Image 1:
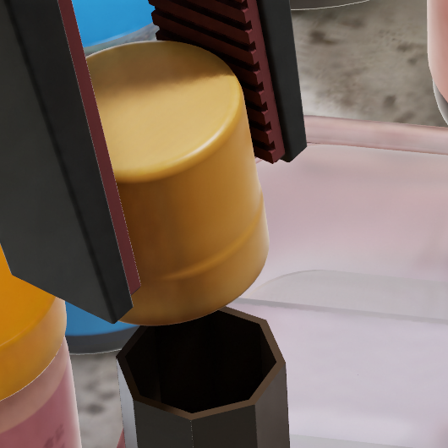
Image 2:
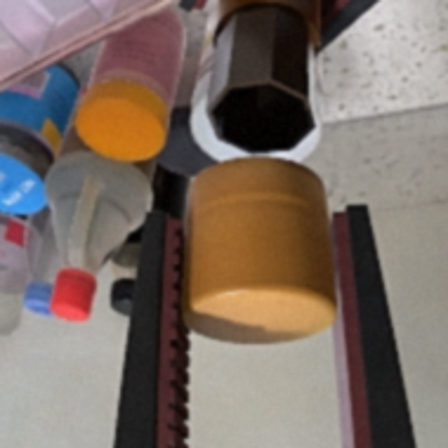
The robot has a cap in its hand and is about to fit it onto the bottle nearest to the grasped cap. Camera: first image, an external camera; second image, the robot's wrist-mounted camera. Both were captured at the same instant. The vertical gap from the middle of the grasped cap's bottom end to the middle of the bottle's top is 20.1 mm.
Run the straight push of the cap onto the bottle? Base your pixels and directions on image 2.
No. Swing the cap's tail end 5° left and 4° to the near side, pivoting on its leading end. Shift the cap 4.9 mm to the near side. Then slide it straight on.
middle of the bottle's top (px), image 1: [200, 358]
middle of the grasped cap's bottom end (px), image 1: [169, 256]
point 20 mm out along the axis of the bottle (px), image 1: [192, 269]
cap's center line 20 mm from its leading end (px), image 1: [148, 164]
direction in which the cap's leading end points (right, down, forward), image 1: [0.14, 0.71, 0.68]
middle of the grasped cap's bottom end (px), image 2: [256, 195]
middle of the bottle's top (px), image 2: [260, 119]
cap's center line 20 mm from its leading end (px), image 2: [258, 271]
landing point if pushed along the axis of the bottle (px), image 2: [261, 132]
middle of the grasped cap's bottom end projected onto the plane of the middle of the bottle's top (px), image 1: [178, 346]
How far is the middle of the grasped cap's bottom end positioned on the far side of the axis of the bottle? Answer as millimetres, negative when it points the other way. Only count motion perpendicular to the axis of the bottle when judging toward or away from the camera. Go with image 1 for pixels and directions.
+3.4
